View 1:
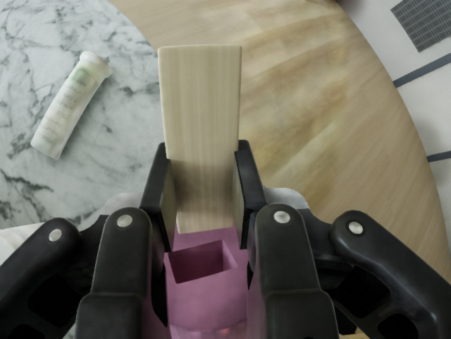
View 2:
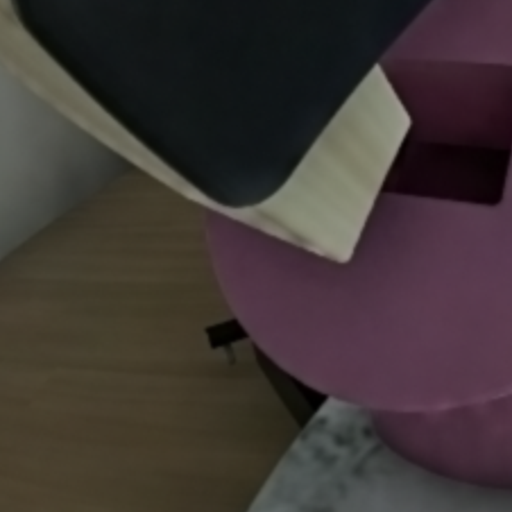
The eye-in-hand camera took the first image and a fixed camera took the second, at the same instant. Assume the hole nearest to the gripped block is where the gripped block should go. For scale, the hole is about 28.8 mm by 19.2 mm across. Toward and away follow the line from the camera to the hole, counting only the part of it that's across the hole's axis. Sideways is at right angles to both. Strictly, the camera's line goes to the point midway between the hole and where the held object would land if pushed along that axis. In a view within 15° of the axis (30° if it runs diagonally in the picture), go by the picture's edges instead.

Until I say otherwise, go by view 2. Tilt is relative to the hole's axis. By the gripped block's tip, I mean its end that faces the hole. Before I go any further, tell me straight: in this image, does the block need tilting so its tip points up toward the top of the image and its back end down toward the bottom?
Yes
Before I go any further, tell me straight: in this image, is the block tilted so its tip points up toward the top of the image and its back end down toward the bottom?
No
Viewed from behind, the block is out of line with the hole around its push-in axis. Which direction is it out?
Clockwise
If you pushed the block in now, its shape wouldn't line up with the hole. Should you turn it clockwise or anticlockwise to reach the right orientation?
Turn it anticlockwise.
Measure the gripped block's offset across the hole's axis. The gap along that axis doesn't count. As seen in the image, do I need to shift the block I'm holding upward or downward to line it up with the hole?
upward
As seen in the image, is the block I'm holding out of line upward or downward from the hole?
downward
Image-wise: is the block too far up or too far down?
Too far down
